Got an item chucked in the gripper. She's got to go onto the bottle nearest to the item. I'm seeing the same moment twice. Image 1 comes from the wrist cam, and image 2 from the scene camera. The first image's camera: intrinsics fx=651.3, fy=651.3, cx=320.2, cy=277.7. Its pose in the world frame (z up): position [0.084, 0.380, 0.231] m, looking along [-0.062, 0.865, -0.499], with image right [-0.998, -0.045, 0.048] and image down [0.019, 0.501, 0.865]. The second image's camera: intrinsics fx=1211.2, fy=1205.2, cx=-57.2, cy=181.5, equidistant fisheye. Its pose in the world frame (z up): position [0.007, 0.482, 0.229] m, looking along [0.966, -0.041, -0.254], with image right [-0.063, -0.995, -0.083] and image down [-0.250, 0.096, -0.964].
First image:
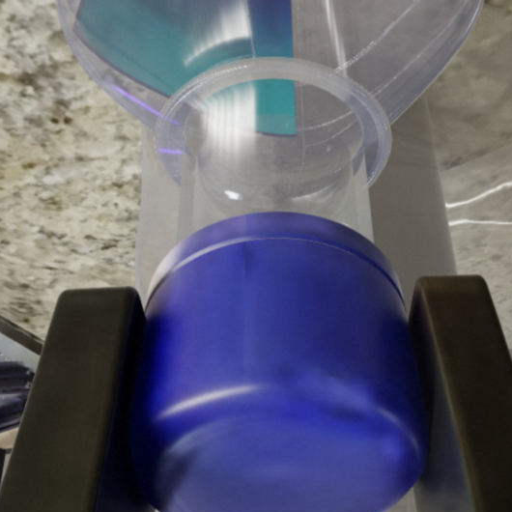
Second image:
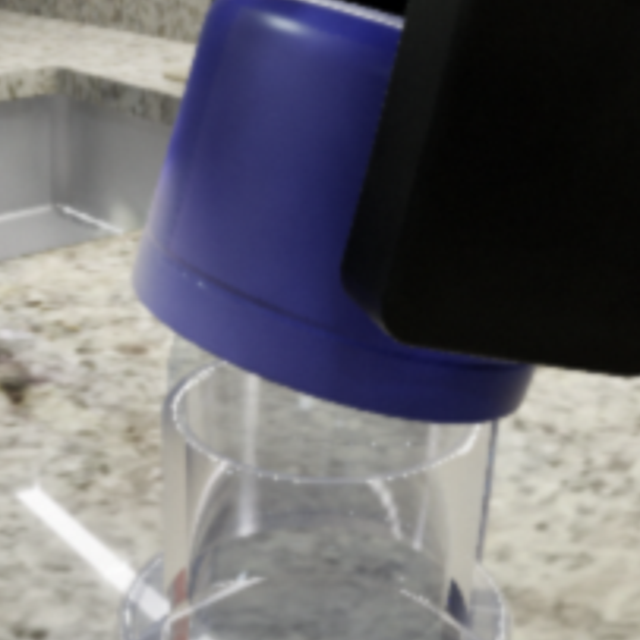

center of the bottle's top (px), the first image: (276, 268)
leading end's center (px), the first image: (276, 310)
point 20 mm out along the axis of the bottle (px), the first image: (278, 421)
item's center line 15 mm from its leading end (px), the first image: (278, 412)
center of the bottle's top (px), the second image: (327, 407)
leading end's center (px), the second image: (328, 333)
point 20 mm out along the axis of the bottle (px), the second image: (332, 149)
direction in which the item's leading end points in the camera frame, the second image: [-0.22, 0.95, 0.24]
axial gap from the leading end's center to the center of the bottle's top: 6 mm
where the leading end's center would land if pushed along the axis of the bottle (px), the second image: (326, 407)
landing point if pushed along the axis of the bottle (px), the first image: (275, 268)

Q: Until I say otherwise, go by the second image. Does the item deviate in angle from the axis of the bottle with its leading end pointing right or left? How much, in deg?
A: 16° left

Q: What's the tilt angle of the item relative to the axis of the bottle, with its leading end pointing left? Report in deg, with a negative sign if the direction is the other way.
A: 16

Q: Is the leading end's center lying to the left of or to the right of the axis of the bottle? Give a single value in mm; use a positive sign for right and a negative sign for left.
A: 0

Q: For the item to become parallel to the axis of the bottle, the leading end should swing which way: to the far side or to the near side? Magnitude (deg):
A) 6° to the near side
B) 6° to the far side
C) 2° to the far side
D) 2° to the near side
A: B

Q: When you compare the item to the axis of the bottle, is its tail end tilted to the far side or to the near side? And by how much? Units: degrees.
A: 6° to the far side
